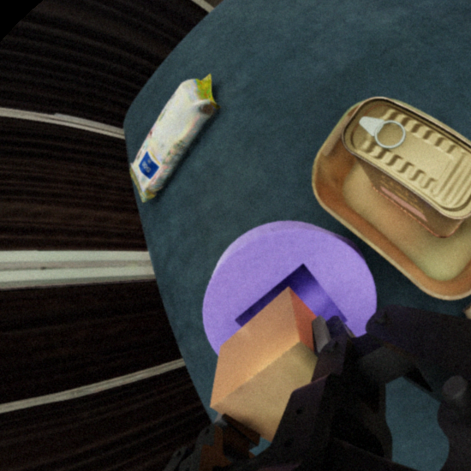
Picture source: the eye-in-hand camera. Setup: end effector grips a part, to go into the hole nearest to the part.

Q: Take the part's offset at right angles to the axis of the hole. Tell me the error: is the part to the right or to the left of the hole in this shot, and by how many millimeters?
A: To the left, 11 millimeters

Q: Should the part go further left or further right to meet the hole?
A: right

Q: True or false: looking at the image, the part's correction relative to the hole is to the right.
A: True

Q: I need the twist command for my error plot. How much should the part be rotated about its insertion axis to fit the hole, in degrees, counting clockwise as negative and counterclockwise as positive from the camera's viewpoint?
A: -2°

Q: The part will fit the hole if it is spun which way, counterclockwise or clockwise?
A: clockwise

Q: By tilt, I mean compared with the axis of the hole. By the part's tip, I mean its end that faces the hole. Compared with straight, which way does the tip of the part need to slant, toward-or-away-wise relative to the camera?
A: Toward the camera
